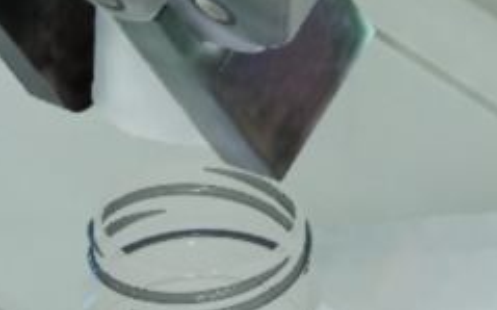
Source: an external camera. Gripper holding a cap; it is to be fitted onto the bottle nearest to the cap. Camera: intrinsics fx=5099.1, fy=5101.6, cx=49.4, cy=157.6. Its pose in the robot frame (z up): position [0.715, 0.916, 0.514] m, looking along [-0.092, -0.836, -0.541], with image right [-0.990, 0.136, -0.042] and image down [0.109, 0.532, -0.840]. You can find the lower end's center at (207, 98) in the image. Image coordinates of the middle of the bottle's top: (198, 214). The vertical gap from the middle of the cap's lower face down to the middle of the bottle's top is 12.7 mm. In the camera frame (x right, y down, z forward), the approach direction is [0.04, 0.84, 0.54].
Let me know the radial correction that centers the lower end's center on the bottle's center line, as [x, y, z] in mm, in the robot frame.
[2.0, 4.1, 0.0]

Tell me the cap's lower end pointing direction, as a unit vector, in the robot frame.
[0.06, 0.13, -0.99]

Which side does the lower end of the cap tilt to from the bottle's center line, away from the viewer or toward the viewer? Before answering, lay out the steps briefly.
Lower end at (207, 98)
10 mm back along its center line: (208, 17)
If it were straight, that would be at (204, 22)
The difference has a component of 6.2 px away from the viewer
At about 4.66 px/mm, that's 6.2 / 4.66 = 1.3 mm
Its top leans asin(1.3 / 10) = 7° that way, so its lower end points toward the viewer
So: toward

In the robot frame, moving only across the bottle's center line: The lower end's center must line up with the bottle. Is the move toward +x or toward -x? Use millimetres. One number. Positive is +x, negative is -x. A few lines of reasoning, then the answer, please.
Move to the right ≈ -1.4 mm, along [-0.99, 0.14, 0.00]
Move away from the viewer ≈ -4.3 mm, along [-0.14, -0.99, 0.00]
x: -1.4 × -0.99 + -4.3 × -0.14 = 2.0 mm
So: 2.0

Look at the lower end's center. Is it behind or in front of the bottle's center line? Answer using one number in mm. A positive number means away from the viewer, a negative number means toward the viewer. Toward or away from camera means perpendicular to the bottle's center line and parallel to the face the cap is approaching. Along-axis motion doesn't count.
4.3

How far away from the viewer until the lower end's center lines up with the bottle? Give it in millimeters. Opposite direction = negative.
-4.3

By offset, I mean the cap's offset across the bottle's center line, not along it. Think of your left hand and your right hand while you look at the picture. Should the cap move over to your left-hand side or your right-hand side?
It should move over to the left-hand side.

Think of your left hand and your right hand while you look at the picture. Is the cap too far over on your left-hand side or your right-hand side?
It's too far over on the right-hand side.

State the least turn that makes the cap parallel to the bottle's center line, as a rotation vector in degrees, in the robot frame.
[-7, 3, 0]

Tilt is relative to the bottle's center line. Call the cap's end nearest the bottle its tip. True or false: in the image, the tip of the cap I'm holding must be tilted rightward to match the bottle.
True

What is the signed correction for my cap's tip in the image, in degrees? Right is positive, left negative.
2°

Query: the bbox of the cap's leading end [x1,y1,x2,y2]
[92, 51, 321, 147]

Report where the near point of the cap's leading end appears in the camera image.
(209, 147)

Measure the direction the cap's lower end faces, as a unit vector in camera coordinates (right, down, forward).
[0.00, 0.90, 0.43]

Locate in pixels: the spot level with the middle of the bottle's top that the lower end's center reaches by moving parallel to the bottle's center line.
(209, 193)

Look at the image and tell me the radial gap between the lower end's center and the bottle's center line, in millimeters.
4.5
